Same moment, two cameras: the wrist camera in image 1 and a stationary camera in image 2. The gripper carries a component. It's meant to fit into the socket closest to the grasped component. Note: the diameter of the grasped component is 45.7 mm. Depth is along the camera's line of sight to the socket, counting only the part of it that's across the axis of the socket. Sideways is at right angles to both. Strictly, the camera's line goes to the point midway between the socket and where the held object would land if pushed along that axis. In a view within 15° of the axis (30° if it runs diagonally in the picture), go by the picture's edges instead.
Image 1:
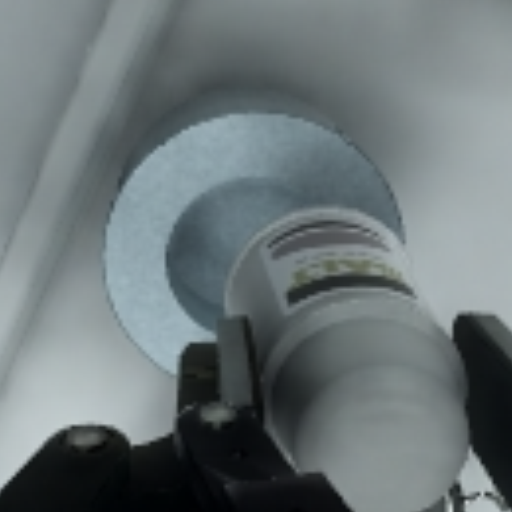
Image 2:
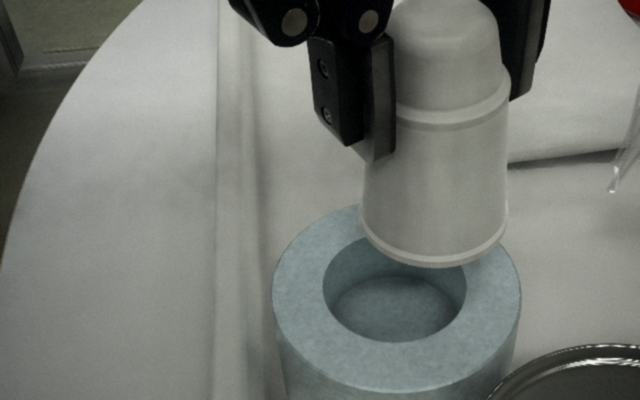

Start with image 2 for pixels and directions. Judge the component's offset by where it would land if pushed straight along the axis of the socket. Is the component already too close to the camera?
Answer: No
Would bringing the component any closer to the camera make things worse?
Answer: No
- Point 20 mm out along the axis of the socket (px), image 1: (258, 287)
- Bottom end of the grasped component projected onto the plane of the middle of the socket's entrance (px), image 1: (305, 263)
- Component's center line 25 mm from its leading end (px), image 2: (434, 152)
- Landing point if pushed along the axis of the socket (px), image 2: (430, 266)
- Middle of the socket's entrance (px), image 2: (393, 283)
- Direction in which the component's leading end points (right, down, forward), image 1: [0.03, -0.30, 0.95]
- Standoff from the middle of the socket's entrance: 24.7 mm
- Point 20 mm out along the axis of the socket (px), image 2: (393, 241)
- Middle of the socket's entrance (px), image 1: (252, 261)
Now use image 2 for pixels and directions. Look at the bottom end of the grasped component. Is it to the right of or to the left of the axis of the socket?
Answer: Right
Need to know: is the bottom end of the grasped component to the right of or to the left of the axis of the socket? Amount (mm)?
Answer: 11.8 mm right
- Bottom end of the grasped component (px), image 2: (432, 213)
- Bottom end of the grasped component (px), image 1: (319, 296)
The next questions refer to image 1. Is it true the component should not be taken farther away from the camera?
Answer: Yes
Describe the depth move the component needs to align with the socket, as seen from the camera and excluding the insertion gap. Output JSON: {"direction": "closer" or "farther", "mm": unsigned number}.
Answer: {"direction": "closer", "mm": 5.2}
